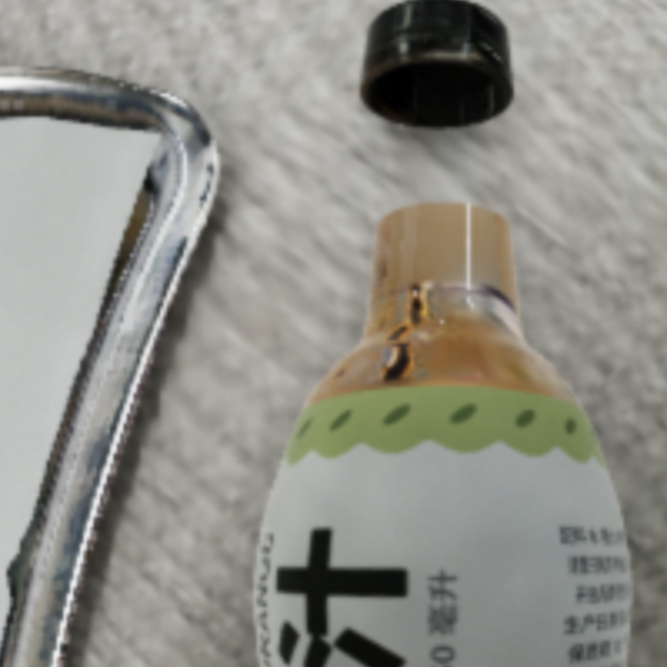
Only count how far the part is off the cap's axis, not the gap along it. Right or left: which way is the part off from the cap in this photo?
It's off to the right.
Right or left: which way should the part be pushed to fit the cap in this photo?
It should be pushed to the left.
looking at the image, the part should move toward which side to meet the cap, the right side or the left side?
the left side
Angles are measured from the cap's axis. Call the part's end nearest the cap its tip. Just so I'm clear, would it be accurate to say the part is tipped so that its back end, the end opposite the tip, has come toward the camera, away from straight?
Yes
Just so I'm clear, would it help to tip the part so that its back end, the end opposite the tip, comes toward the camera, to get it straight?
No
